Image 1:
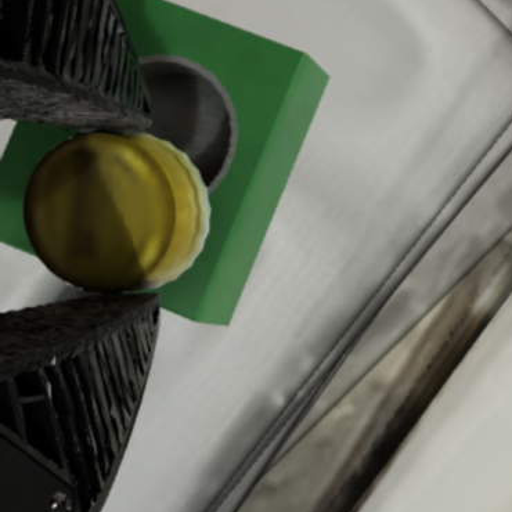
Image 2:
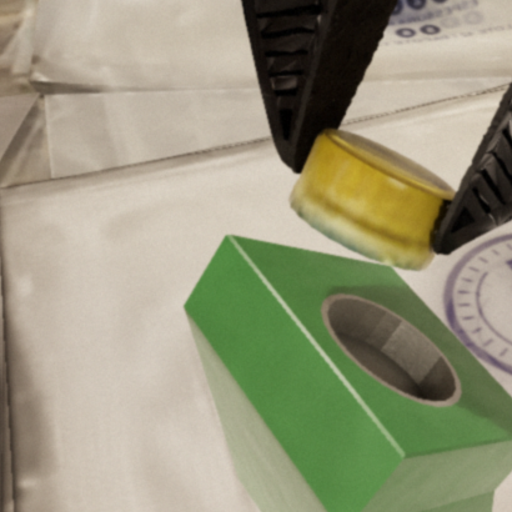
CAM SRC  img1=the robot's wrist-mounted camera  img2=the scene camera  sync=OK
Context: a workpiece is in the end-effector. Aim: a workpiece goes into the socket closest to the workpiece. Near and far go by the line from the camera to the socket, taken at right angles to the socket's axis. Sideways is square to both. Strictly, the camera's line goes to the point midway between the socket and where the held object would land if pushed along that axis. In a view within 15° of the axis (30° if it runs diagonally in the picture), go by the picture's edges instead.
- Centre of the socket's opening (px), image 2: (393, 347)
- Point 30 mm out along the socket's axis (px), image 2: (487, 221)
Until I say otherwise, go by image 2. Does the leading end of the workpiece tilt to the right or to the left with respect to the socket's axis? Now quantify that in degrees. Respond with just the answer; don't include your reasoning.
Right, 8.4°
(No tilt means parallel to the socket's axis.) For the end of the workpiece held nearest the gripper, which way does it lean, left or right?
left
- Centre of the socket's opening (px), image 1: (158, 134)
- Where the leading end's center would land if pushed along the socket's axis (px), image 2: (320, 292)
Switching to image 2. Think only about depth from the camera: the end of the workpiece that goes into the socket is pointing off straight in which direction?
Toward the camera
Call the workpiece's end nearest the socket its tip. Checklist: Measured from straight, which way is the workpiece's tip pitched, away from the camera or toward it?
The tip is pitched 1.6° toward the camera.
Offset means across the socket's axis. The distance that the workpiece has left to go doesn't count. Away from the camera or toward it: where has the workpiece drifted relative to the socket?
Away from it
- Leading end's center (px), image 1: (134, 211)
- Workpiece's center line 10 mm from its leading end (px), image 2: (384, 181)
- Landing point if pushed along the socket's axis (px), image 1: (167, 222)
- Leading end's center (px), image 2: (361, 231)
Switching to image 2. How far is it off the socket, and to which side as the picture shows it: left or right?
17.3 mm to the left
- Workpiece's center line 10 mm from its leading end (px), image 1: (108, 212)
